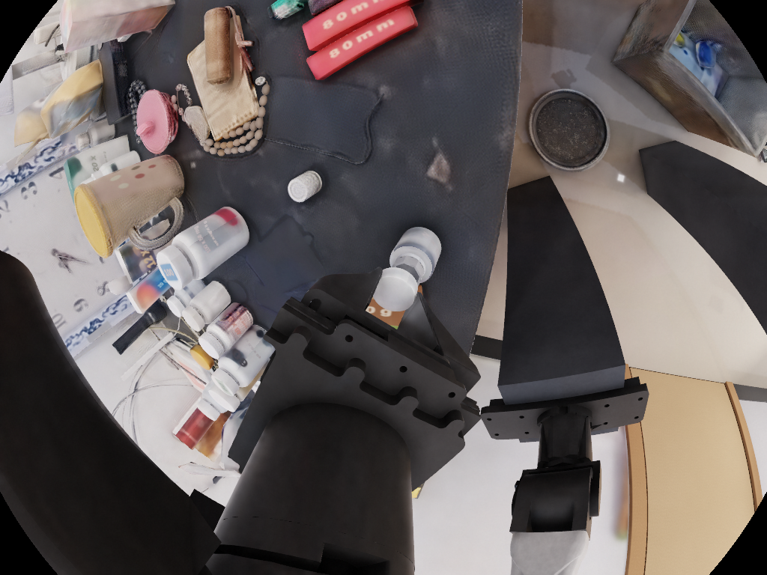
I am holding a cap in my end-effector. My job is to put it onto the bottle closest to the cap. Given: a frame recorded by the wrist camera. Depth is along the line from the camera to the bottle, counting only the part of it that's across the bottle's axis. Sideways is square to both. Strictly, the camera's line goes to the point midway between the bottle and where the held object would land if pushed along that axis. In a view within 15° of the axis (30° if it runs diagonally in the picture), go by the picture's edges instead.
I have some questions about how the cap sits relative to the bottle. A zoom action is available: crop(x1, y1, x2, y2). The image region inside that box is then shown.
crop(350, 220, 450, 320)
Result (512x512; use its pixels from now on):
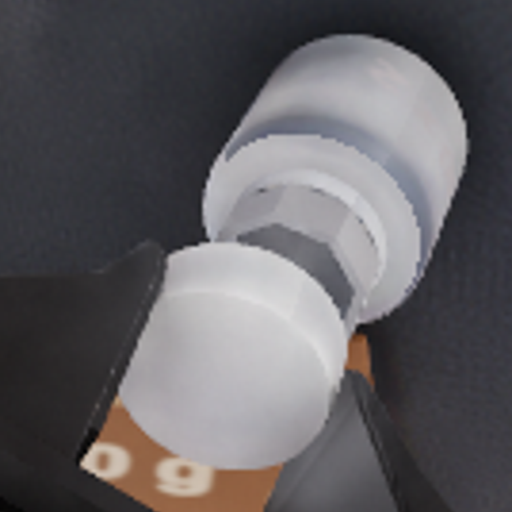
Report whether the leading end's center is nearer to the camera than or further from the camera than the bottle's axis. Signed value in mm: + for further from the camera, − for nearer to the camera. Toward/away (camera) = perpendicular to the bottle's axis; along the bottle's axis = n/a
0.0
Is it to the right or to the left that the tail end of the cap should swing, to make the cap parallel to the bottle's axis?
Left
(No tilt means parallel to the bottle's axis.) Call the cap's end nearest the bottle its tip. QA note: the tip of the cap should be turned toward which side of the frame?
Right
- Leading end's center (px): (239, 329)
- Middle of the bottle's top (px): (283, 286)
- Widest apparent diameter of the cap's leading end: 219 px
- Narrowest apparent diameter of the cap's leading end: 172 px
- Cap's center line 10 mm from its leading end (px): (221, 380)
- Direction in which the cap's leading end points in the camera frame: [0.25, -0.60, 0.76]
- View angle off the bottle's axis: 38.3°
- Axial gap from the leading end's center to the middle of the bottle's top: 11.6 mm
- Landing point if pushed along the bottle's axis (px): (268, 277)
